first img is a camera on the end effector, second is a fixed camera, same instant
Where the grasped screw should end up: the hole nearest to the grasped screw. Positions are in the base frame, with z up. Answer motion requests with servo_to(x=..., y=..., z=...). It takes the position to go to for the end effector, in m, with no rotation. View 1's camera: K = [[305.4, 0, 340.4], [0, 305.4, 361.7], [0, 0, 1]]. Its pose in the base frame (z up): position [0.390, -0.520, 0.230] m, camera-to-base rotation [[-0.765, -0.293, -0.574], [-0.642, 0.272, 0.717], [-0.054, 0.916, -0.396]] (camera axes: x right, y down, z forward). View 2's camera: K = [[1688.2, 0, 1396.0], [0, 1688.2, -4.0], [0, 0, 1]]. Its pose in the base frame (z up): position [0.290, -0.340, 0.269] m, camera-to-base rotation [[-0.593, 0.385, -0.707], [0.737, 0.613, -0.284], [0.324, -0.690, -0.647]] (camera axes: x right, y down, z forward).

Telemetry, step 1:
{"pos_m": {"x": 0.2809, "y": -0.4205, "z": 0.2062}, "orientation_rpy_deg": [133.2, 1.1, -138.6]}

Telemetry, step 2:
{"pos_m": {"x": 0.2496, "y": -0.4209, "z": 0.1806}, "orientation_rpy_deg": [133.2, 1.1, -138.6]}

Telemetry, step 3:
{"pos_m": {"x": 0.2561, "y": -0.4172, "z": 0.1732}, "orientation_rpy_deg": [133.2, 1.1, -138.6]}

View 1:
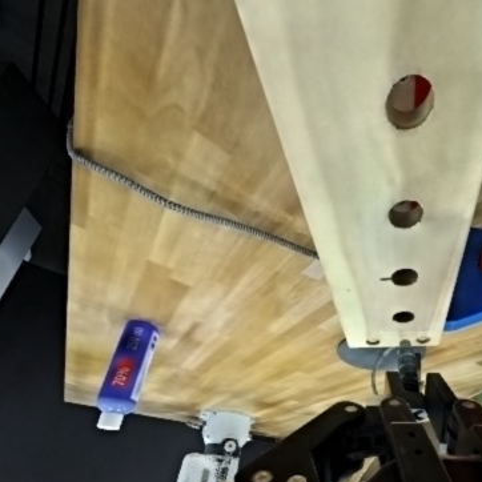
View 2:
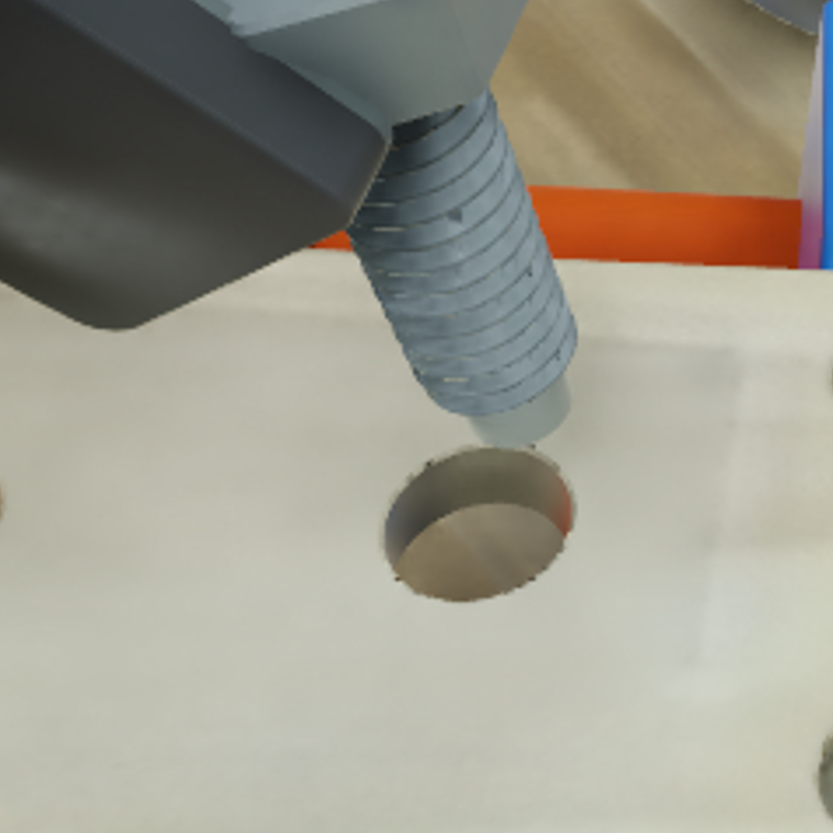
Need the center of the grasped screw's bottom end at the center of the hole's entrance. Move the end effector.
servo_to(x=0.2589, y=-0.4191, z=0.1564)
